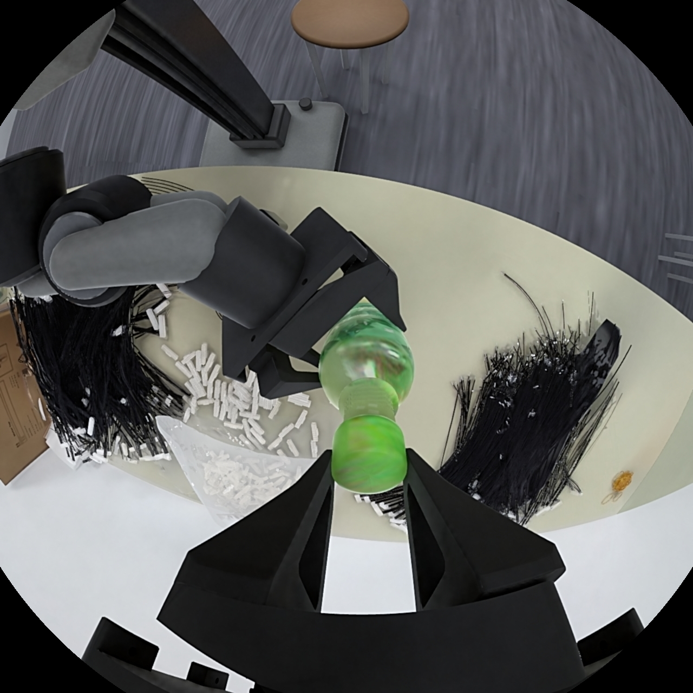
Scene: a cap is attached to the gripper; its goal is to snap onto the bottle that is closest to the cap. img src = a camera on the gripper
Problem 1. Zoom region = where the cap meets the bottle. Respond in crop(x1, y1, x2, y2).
crop(320, 380, 460, 520)
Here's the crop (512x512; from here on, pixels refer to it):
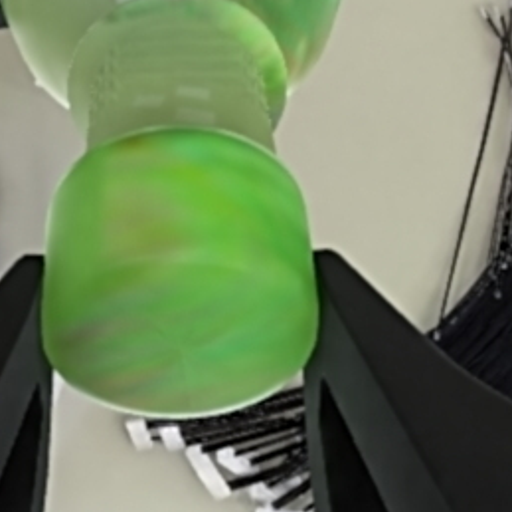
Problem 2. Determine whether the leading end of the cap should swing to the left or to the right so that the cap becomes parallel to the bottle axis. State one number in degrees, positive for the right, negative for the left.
0
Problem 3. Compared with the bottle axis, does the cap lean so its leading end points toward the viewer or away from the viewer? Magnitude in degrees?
Toward, 8°
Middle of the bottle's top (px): x=180, y=164
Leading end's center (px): x=176, y=218
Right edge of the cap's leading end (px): x=304, y=212
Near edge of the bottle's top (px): x=178, y=82
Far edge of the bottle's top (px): x=182, y=238
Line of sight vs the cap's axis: 46°
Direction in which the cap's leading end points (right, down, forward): [0.04, -0.46, 0.89]
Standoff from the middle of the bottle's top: 11.2 mm
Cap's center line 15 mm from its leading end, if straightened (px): x=178, y=305
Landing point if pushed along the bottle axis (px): x=175, y=163
